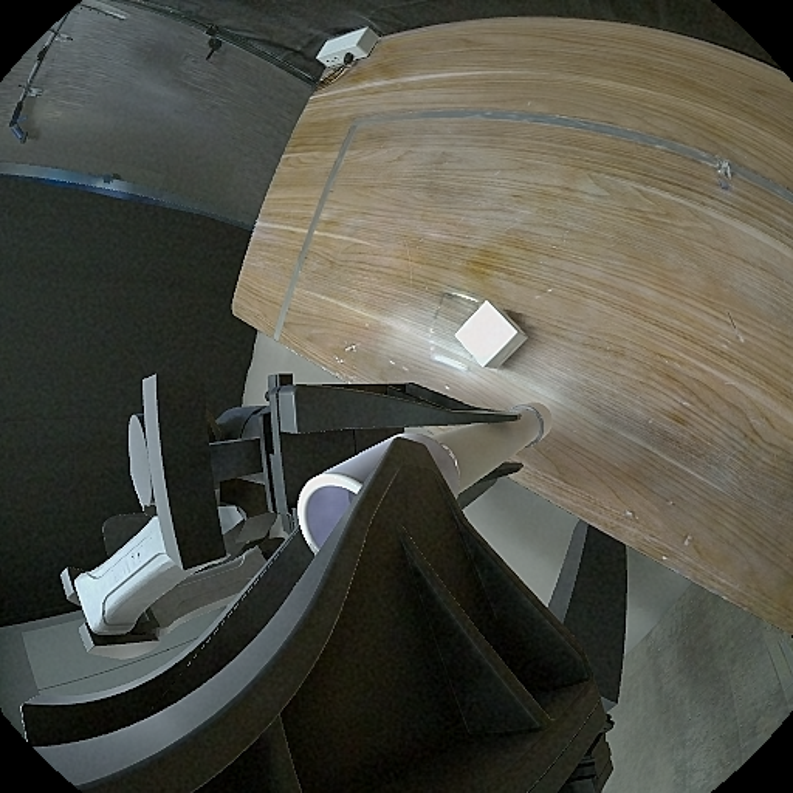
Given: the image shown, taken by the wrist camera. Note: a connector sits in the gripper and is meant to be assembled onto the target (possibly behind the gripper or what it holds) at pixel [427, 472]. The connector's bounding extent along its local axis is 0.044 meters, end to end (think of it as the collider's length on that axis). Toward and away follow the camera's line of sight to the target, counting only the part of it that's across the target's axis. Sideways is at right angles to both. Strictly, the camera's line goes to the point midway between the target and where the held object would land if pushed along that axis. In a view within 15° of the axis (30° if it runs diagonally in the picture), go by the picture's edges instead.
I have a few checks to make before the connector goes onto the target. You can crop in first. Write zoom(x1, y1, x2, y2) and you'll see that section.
zoom(320, 400, 480, 560)
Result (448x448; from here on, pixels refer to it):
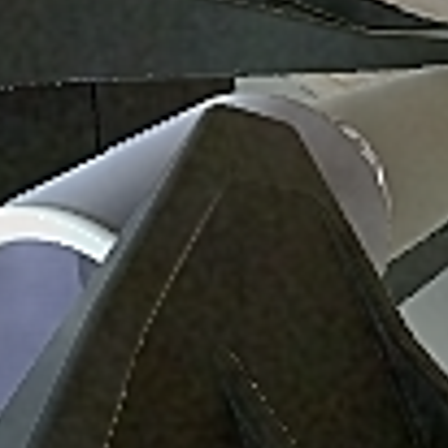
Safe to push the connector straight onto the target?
No. Swing the connector's tail end 9° toward the top of the picture, pivoting on its leading end. Then guide it straight on.
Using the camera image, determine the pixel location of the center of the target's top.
(300, 203)
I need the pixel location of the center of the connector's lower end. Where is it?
(268, 214)
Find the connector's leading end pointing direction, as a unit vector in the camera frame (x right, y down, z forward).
[0.48, -0.16, 0.86]
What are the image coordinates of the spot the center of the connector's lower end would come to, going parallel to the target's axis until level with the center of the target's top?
(300, 200)
